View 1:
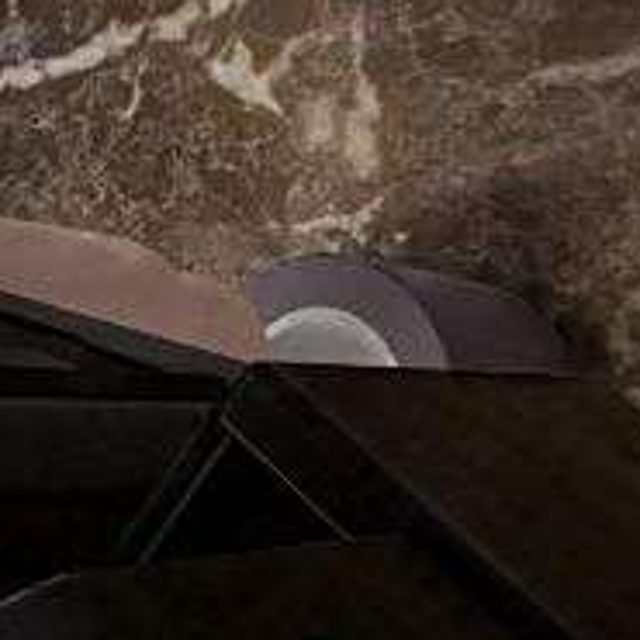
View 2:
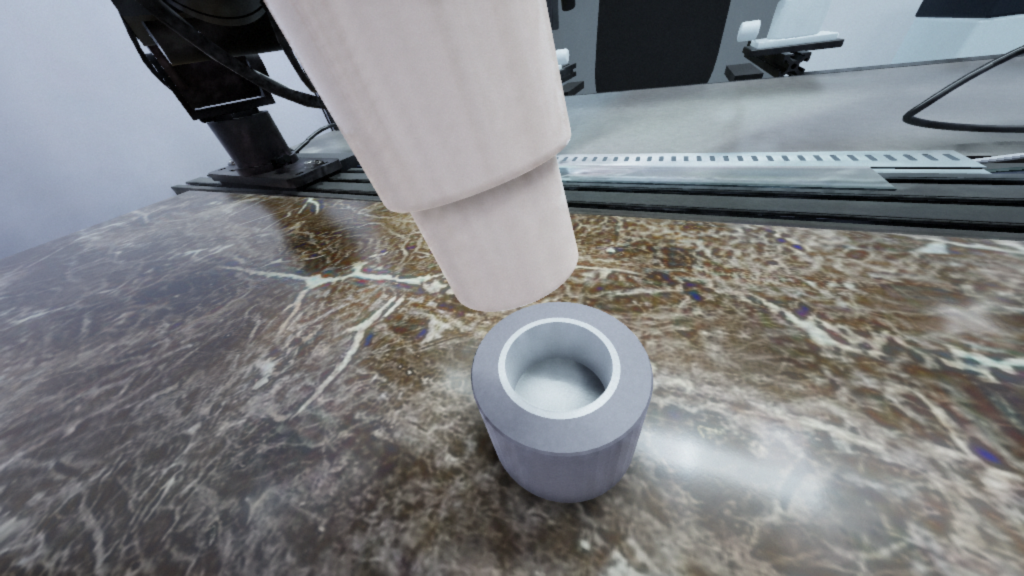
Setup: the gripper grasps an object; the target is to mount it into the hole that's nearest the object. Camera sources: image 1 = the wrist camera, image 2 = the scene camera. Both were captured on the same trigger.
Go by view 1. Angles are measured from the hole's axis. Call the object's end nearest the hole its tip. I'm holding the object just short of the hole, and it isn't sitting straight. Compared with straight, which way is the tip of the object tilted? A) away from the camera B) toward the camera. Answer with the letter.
A
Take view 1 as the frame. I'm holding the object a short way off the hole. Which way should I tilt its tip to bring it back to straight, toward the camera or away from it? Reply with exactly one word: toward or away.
toward
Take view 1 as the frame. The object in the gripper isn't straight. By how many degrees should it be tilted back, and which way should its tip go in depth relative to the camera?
13°, tip toward the camera
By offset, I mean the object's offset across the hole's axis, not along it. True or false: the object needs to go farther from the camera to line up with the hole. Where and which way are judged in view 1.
True
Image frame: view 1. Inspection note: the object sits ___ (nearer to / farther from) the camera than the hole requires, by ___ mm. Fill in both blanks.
Nearer to, 6.2 mm
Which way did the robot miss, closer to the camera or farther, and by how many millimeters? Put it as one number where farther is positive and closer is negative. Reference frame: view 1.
-6.2 mm
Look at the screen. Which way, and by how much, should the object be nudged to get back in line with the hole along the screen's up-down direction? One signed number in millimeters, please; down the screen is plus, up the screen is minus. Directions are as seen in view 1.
+4.3 mm
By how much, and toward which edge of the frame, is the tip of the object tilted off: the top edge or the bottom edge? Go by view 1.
3° toward the top edge
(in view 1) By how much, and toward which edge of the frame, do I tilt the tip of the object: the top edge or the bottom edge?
3° toward the bottom edge
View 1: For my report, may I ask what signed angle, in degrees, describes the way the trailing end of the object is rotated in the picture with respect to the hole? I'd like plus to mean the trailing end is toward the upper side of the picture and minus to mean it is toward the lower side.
-3°
